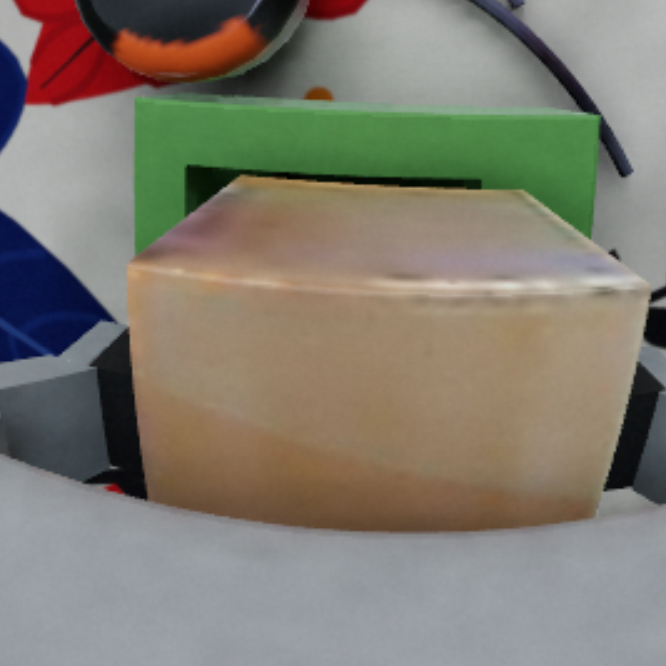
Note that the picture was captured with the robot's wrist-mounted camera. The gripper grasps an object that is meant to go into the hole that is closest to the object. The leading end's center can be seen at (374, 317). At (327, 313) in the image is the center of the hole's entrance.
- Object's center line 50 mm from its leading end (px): (376, 463)
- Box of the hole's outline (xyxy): [185, 164, 482, 429]
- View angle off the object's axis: 25°
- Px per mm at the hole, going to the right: 4.6
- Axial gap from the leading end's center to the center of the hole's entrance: 3.1 mm
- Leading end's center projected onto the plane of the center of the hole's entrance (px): (374, 312)
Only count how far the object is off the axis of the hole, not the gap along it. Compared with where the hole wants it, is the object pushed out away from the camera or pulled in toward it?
Pulled in
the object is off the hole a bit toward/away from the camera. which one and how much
toward, 1.1 mm
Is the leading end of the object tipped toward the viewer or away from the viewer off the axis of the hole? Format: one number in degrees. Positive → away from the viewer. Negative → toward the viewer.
0
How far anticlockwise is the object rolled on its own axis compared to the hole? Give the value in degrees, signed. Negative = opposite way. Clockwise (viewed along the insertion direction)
-1
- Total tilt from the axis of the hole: 1°
